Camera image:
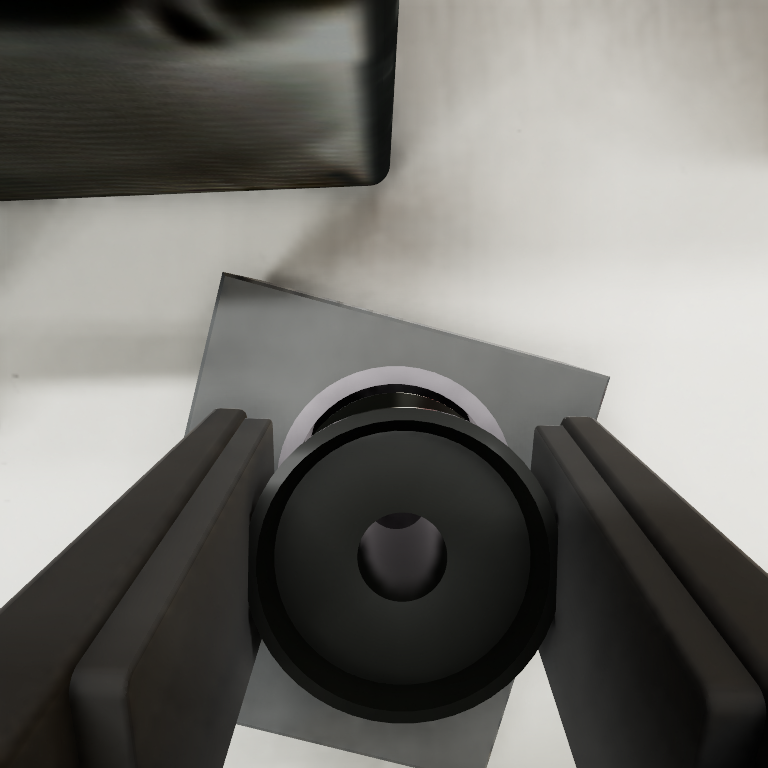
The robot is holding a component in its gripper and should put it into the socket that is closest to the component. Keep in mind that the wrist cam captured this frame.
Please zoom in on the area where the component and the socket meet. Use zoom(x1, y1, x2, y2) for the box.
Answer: zoom(190, 300, 580, 690)
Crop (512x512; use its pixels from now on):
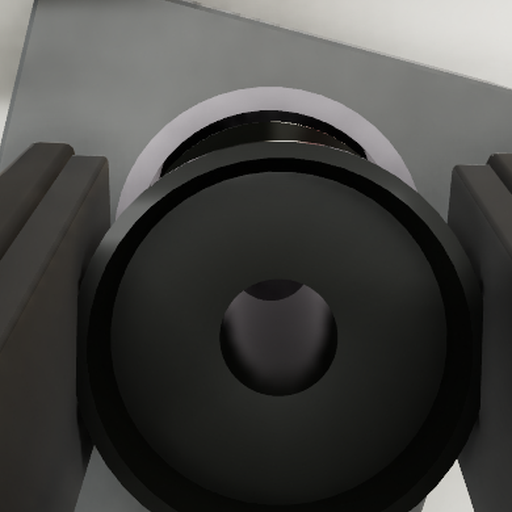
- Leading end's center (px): (270, 254)
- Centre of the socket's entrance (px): (269, 241)
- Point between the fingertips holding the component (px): (276, 271)
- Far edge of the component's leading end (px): (280, 386)
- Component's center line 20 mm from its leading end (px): (274, 300)
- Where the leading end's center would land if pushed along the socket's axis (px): (269, 247)
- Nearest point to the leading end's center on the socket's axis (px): (269, 248)
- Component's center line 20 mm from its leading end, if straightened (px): (275, 320)
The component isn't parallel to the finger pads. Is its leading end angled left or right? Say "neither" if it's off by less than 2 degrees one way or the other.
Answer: neither
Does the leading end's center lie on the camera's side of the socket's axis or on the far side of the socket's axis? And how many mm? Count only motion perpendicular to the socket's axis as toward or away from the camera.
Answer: 0.8 mm to the far side
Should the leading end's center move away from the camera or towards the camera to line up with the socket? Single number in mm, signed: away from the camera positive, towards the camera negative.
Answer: -0.8
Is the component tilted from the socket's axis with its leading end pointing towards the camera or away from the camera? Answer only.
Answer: Away
